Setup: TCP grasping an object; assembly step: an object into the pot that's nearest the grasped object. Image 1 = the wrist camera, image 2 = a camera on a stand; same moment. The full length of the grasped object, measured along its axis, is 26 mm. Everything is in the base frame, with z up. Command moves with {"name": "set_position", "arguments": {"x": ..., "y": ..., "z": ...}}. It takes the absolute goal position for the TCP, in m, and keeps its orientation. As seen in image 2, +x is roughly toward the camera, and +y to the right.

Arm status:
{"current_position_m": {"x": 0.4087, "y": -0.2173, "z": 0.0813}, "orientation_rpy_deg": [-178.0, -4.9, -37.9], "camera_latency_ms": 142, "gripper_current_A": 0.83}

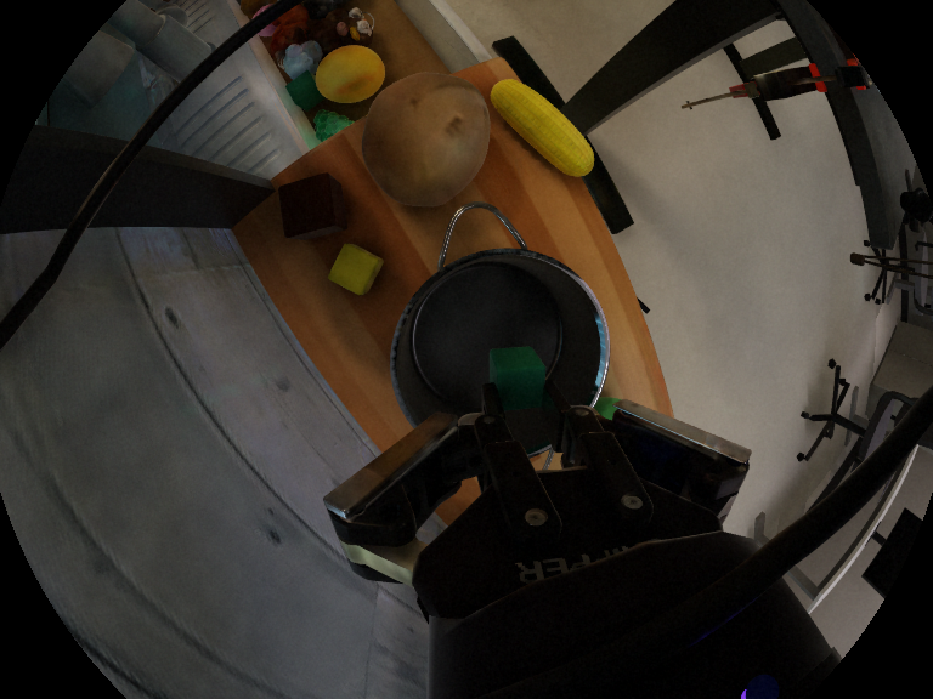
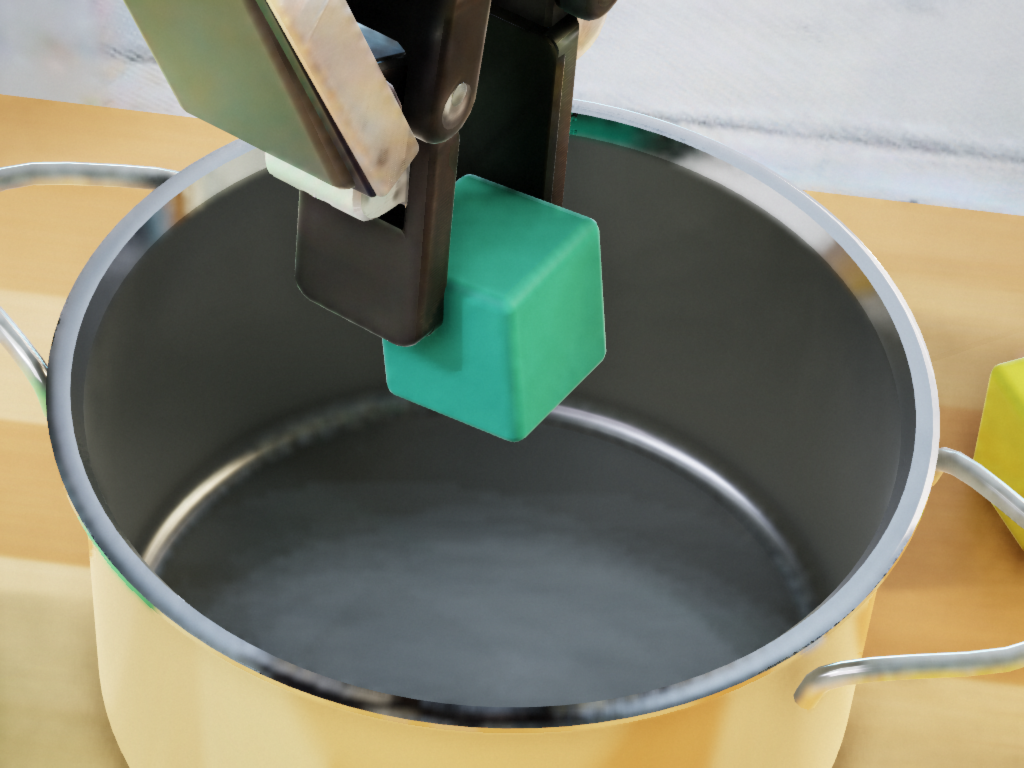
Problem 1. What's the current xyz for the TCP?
{"x": 0.4087, "y": -0.2173, "z": 0.0813}
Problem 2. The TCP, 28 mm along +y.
{"name": "set_position", "arguments": {"x": 0.4087, "y": -0.1893, "z": 0.0813}}
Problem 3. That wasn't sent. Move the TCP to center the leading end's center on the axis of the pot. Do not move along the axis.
{"name": "set_position", "arguments": {"x": 0.4076, "y": -0.2175, "z": 0.0813}}
